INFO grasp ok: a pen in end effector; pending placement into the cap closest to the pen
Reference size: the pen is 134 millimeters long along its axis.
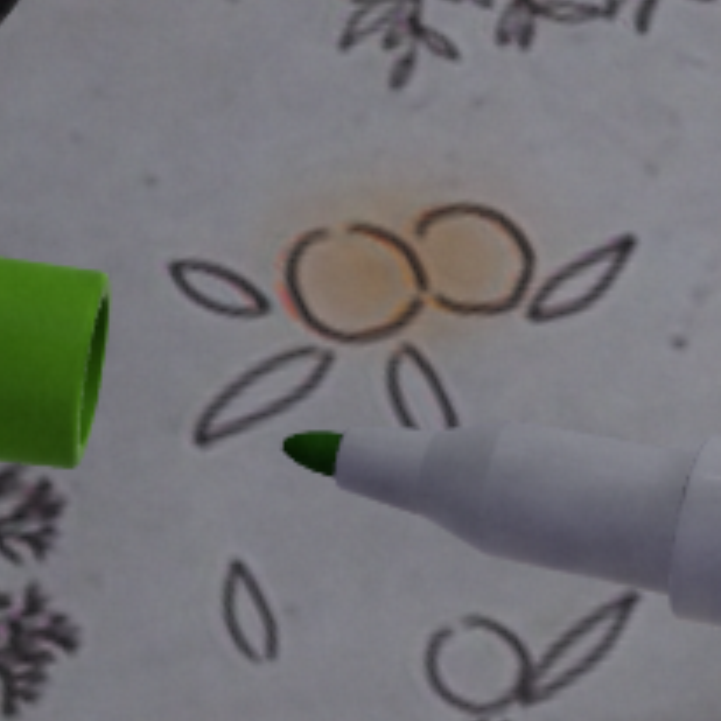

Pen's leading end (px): (282, 444)
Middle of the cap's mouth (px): (91, 370)
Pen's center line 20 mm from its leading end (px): (631, 514)
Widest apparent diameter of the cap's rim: 151 px
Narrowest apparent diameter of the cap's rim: 13 px
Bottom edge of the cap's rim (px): (81, 446)
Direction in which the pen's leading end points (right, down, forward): [-0.96, -0.18, 0.22]
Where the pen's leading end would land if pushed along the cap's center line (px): (77, 416)
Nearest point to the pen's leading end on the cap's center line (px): (294, 397)

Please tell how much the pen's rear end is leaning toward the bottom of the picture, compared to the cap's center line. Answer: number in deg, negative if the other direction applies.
4

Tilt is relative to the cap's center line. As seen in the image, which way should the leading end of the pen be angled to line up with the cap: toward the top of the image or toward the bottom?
bottom

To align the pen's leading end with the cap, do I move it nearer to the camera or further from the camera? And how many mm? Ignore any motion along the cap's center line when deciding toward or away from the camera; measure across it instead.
Hard to tell from this view: probably between 1.0 mm nearer and 9.0 mm further. I'd look again from closer, or from another side.

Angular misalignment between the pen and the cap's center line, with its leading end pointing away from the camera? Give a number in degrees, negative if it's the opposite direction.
12
